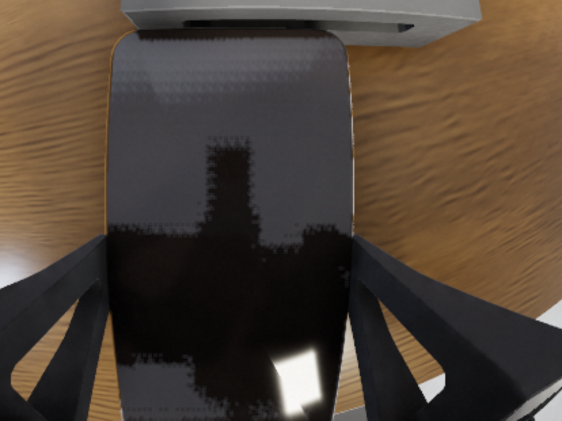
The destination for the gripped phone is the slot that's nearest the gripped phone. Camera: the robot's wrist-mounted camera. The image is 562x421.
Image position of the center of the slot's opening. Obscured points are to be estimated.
(304, 25)

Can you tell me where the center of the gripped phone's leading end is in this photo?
(229, 30)

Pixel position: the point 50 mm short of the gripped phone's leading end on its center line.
(229, 194)

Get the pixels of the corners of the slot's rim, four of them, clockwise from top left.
(180, 20), (417, 24), (402, 33), (185, 30)

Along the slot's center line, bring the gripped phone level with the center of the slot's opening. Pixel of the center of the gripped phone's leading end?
(229, 24)

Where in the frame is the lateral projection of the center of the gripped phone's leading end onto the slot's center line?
(304, 30)

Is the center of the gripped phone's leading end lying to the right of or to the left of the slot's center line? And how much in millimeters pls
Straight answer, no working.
Left, 23.8 mm

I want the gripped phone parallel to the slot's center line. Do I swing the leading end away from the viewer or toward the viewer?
Toward

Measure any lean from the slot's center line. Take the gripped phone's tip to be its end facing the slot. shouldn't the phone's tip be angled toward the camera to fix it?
yes

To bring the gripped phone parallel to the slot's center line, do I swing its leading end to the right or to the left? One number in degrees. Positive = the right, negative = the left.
0

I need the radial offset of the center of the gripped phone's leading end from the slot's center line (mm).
23.9 mm
